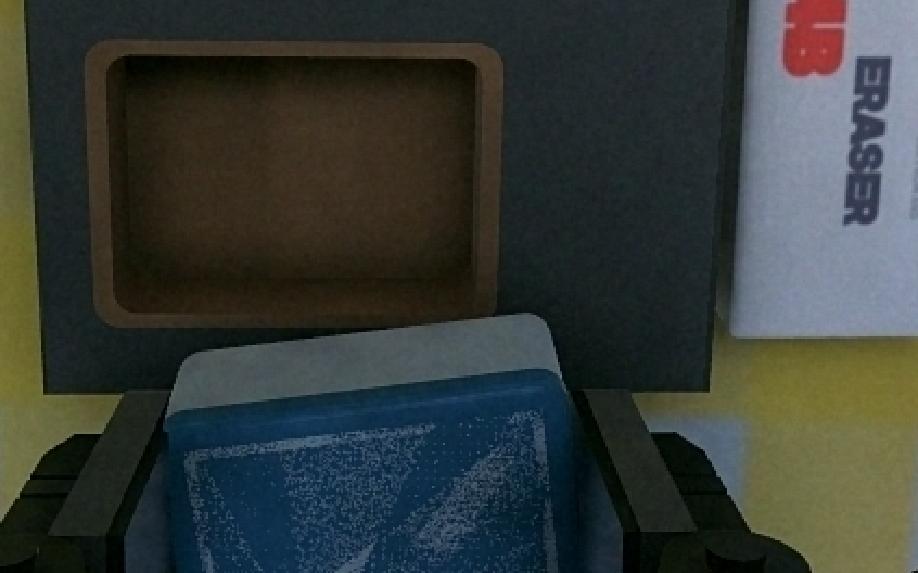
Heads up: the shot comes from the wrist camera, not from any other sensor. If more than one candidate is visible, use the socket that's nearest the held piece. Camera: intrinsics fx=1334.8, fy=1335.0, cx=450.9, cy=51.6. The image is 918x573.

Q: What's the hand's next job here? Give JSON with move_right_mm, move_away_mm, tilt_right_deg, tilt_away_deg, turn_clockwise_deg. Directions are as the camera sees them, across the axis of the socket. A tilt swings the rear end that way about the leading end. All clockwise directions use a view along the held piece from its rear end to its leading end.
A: {"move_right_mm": -12.4, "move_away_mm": -28.6, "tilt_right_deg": 0, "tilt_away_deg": -2, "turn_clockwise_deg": 7}

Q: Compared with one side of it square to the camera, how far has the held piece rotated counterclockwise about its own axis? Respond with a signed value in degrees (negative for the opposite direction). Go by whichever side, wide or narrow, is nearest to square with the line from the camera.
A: 8

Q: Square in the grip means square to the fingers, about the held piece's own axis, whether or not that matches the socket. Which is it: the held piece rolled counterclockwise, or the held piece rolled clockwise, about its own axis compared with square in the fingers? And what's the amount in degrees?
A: 7° counterclockwise
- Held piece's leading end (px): (378, 443)
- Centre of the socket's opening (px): (296, 188)
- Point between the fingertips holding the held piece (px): (378, 491)
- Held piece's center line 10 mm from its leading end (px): (378, 491)
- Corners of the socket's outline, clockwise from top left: (104, 54), (483, 58), (477, 313), (114, 313)
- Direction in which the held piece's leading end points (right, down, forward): [-0.04, -0.25, 0.97]

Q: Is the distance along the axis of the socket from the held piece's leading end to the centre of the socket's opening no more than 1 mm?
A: No
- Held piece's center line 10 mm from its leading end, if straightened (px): (378, 488)
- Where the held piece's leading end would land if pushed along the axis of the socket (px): (379, 418)
